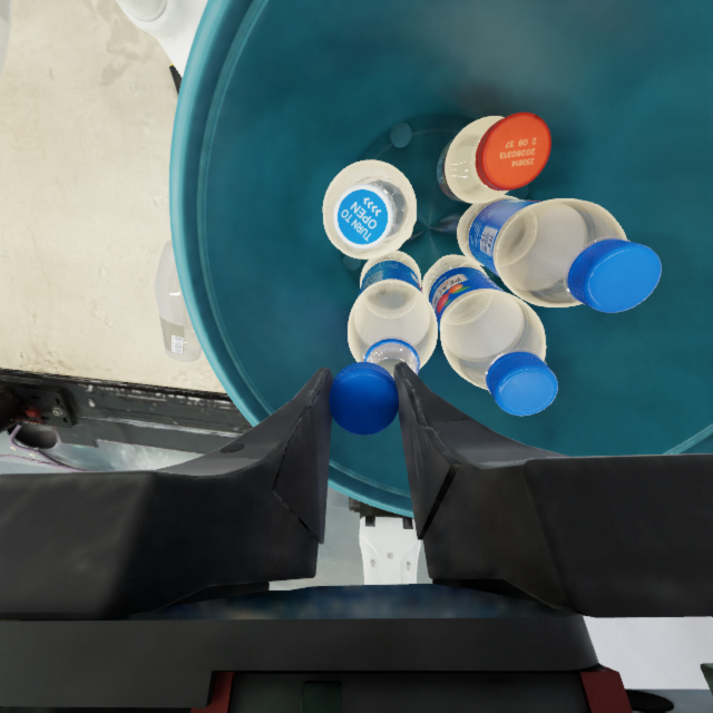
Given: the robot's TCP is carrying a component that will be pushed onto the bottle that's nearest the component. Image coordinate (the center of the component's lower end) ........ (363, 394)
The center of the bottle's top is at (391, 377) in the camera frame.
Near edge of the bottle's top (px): (393, 355)
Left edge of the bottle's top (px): (367, 375)
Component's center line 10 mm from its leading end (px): (363, 401)
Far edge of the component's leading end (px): (362, 425)
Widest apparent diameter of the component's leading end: 67 px
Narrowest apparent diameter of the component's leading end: 63 px
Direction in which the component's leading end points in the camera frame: [0.02, -0.22, 0.98]
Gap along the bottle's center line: 21.3 mm
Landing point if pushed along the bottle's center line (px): (366, 371)
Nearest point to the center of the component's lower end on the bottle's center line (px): (391, 400)

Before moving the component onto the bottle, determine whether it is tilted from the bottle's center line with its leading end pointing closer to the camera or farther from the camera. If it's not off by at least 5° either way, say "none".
Farther

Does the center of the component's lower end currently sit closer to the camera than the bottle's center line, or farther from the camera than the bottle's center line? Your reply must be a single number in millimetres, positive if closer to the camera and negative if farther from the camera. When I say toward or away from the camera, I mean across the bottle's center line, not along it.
2.8

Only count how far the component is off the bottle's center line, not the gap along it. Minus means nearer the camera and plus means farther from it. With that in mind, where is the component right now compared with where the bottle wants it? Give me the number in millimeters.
-2.8 mm

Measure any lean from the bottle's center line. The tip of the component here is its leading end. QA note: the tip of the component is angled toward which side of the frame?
Left

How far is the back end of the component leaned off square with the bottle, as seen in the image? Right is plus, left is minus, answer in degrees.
4°
